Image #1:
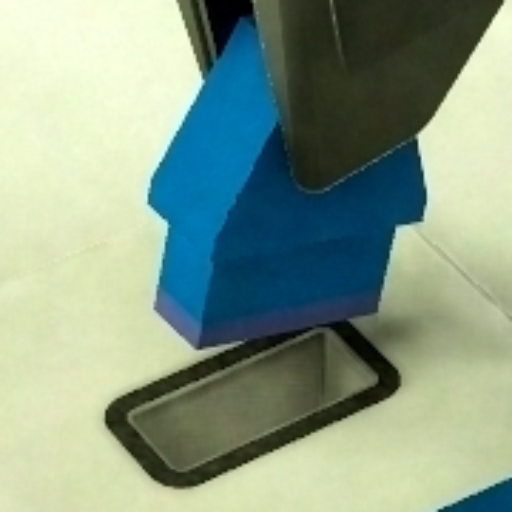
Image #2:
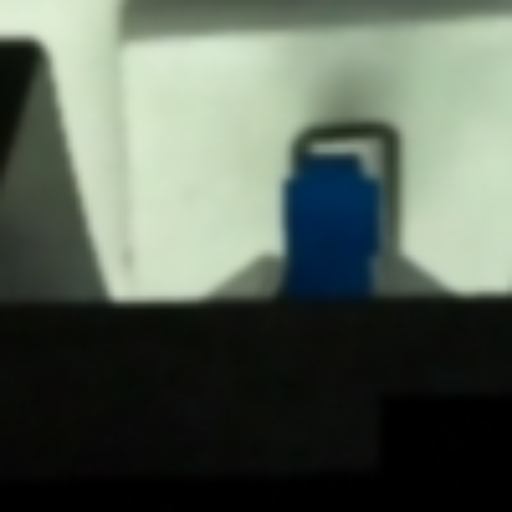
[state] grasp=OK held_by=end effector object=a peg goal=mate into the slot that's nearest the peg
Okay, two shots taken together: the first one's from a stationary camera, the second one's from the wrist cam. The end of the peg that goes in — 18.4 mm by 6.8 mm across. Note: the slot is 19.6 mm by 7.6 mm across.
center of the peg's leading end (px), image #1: [266, 311]
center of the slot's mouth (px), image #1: [253, 397]
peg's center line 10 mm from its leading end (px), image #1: [287, 206]
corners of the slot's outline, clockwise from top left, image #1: [129, 414], [324, 328], [375, 380], [178, 469]
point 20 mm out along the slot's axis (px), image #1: [257, 213]
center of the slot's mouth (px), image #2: [346, 215]
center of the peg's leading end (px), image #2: [330, 234]
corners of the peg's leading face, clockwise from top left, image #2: [298, 153], [360, 152], [362, 313], [300, 314]
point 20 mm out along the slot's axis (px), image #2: [368, 342]
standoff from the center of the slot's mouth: 6.4 mm
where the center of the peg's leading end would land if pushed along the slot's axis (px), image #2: [324, 196]
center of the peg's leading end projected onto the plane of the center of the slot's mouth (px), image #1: [265, 368]

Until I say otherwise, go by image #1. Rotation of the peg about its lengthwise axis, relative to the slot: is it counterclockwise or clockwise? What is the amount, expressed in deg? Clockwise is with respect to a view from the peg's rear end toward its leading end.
1 degree clockwise

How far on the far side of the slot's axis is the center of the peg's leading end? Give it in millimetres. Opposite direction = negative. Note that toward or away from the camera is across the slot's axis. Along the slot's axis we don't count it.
3.6

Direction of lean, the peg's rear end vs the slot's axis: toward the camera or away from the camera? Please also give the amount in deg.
11 degrees away

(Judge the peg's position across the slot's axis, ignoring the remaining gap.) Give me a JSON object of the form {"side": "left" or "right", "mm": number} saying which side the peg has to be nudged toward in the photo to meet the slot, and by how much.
{"side": "left", "mm": 0.9}

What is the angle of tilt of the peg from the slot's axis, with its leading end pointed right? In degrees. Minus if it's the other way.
-8

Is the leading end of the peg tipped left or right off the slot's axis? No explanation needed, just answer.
left

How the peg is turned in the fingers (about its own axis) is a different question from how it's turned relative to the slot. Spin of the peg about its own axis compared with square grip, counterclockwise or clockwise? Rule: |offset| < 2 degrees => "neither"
neither

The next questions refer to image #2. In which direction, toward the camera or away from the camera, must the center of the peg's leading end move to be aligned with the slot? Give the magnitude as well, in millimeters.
3.1 mm away

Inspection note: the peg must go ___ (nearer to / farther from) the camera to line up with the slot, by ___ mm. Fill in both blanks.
Farther from, 3.1 mm
